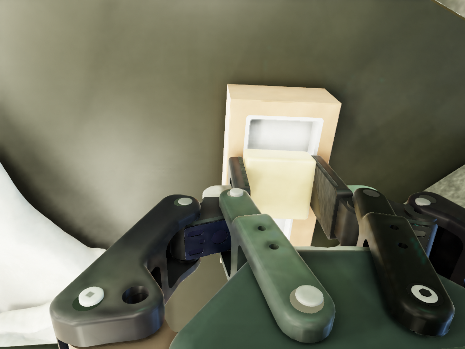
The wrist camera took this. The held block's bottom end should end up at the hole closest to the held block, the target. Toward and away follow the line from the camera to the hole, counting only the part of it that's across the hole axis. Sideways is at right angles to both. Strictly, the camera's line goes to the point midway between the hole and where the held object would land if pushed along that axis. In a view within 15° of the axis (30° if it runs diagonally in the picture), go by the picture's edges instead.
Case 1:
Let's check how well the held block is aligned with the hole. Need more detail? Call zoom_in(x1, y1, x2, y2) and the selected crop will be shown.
zoom_in(200, 90, 360, 250)
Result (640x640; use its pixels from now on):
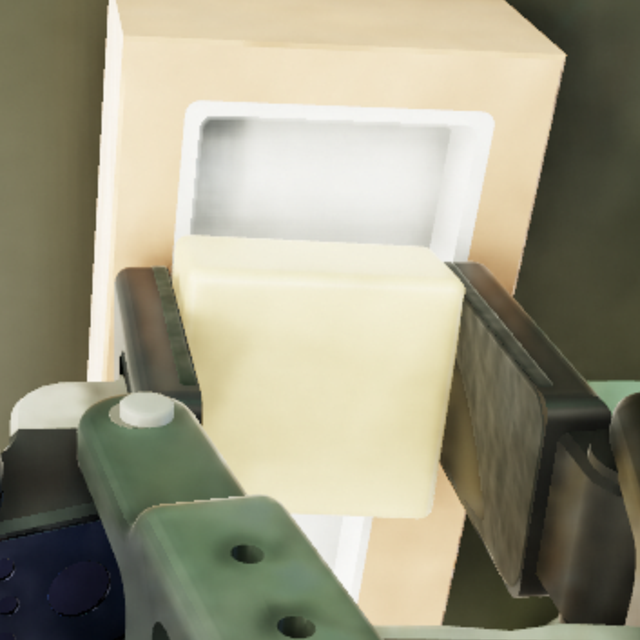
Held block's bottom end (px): [292, 353]
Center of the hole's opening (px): [323, 242]
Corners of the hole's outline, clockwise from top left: [200, 115], [479, 125], [434, 356], [179, 350]
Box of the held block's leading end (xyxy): [157, 231, 433, 466]
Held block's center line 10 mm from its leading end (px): [306, 382]
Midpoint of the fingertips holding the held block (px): [293, 343]
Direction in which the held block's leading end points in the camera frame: [-0.06, -0.34, 0.94]
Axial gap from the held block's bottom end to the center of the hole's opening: 2.7 mm
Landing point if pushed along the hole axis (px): [288, 343]
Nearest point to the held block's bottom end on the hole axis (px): [328, 251]
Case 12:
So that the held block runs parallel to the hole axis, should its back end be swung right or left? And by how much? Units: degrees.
3° left
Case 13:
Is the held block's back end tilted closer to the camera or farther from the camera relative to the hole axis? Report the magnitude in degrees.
9° closer
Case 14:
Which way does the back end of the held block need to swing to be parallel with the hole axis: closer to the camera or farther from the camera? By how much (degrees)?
9° farther
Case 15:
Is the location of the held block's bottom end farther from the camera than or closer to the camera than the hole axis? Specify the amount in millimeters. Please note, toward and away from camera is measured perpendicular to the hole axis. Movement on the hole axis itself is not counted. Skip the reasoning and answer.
11.6 mm farther
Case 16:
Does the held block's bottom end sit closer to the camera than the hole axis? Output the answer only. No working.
No
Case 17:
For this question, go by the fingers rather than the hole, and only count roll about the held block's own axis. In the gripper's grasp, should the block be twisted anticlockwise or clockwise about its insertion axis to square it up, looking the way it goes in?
Anticlockwise
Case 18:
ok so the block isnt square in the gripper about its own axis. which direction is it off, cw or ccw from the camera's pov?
cw
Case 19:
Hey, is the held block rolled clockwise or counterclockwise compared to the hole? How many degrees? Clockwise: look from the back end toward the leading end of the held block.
1° clockwise
